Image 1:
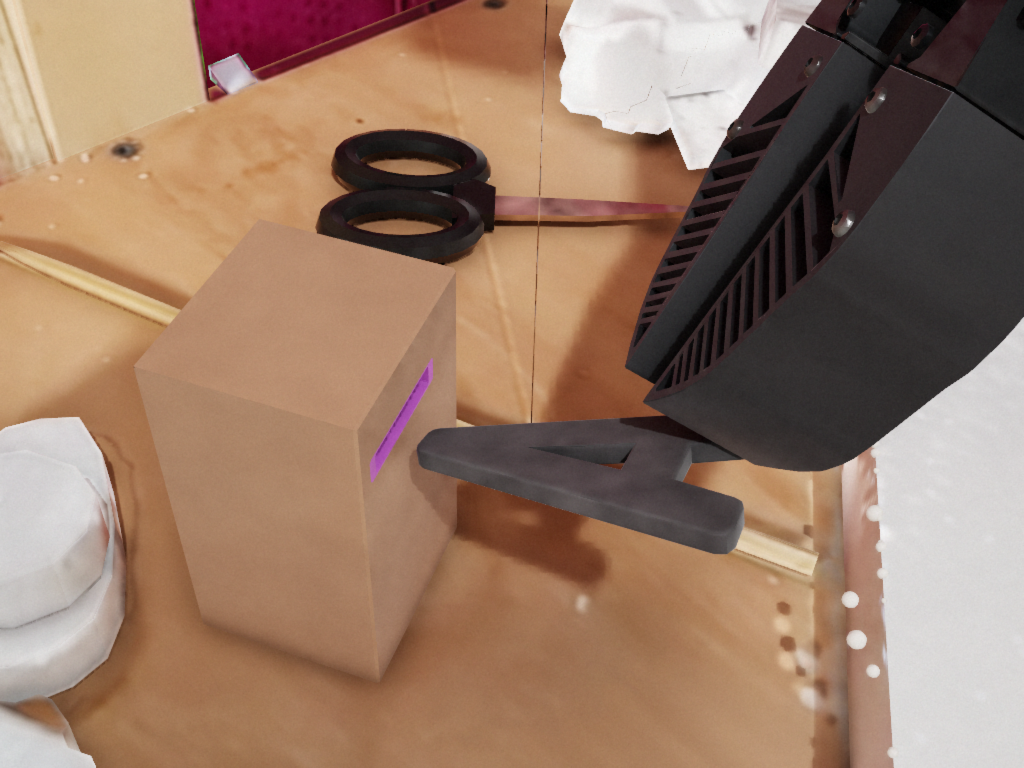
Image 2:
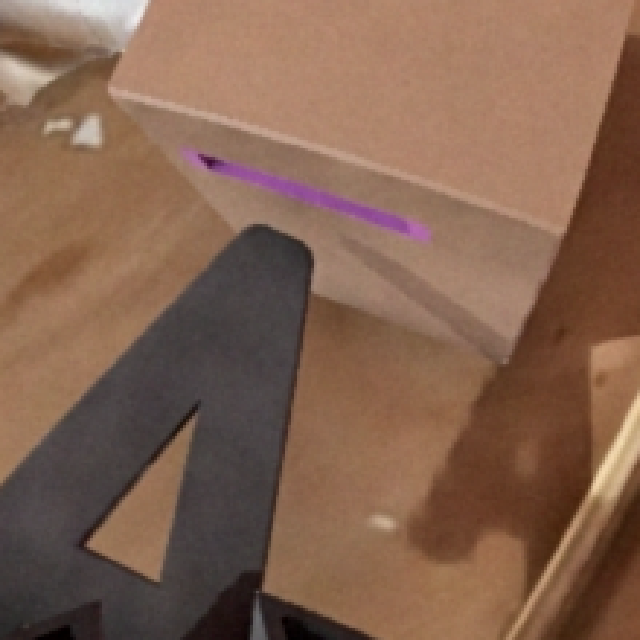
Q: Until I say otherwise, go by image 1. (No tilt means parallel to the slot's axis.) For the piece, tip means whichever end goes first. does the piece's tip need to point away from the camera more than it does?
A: no
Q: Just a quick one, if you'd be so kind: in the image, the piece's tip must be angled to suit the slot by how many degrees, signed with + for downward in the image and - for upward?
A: -10°
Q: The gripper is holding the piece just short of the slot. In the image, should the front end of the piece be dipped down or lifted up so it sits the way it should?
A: up
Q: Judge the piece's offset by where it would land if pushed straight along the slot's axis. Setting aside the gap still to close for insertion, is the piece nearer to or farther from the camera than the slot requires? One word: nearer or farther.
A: farther
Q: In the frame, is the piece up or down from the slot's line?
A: It's down from the line in the frame.
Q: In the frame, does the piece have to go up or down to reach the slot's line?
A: It has to go up in the frame.
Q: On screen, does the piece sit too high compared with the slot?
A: No
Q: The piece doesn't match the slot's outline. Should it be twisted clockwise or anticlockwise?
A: anticlockwise
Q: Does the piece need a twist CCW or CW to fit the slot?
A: It needs a 15° twist CCW.
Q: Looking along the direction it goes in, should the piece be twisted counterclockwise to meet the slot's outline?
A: Yes.
